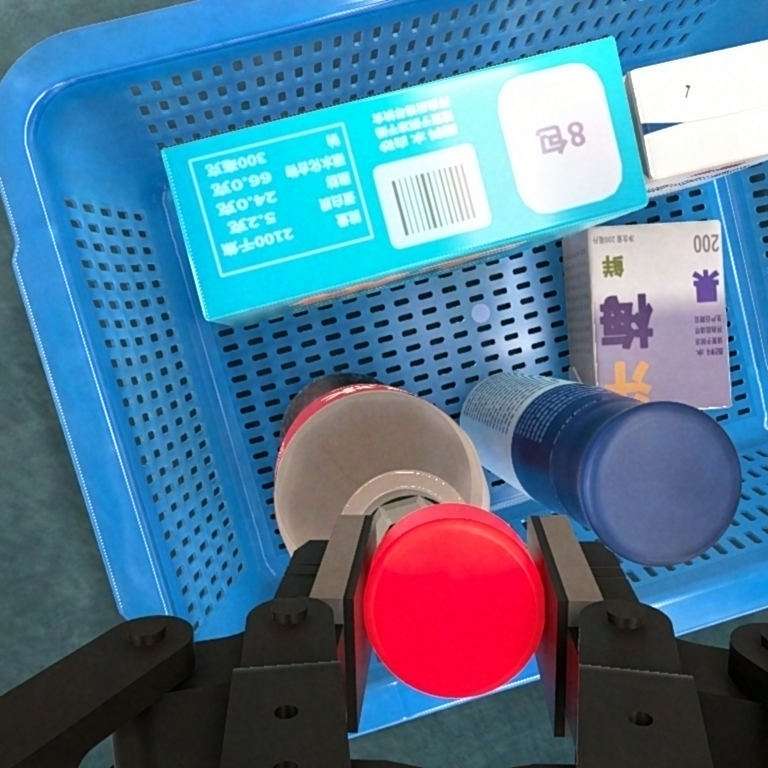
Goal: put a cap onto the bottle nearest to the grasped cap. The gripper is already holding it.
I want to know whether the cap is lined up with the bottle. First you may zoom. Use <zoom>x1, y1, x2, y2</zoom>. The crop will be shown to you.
<zoom>260, 380, 580, 700</zoom>
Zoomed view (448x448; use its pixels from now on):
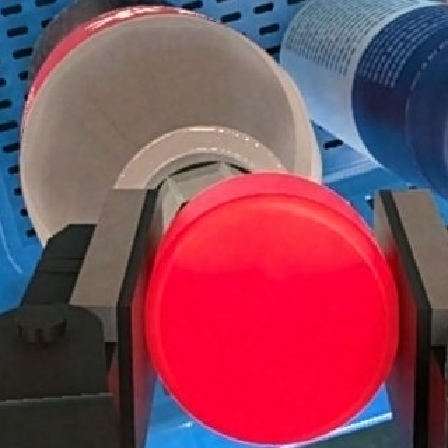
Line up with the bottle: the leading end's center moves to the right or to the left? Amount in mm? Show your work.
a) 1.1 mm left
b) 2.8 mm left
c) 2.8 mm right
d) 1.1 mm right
Leading end at (267, 283), bottle at (224, 257)
Gap along the axis ≈ 27.2 mm
Pushed straight on, it lands at (232, 230)
Its miss has a component of 7.1 px to the right
Scale that way ≈ 6.57 px/mm
Offset = 7.1 / 6.57 = 1.1 mm
So: a
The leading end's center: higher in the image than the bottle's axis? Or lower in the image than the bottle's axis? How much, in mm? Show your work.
Leading end at (267, 283), bottle at (224, 257)
Gap along the axis ≈ 27.2 mm
Pushed straight on, it lands at (232, 230)
Its miss has a component of 26.0 px toward the top of the picture
Scale that way ≈ 6.56 px/mm
Offset = 26.0 / 6.56 = 4.0 mm
So: higher, 4.0 mm
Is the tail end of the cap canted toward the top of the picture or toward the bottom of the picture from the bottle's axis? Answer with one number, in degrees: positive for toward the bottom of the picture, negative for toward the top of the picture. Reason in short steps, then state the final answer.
Leading end at (267, 283)
10 mm back along its center line: (270, 307)
If it were straight, that would be at (284, 308)
The difference has a component of 1.7 px toward the top of the picture
At about 8.24 px/mm, that's 1.7 / 8.24 = 0.2 mm
Its tail end leans asin(0.2 / 10) = 1° that way, so its leading end points toward the bottom of the picture
So: -1
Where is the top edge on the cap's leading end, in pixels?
(268, 170)
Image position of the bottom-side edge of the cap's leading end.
(267, 396)
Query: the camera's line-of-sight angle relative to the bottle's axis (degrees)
18 deg
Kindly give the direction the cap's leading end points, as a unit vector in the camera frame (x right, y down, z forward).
[0.04, -0.04, 1.00]
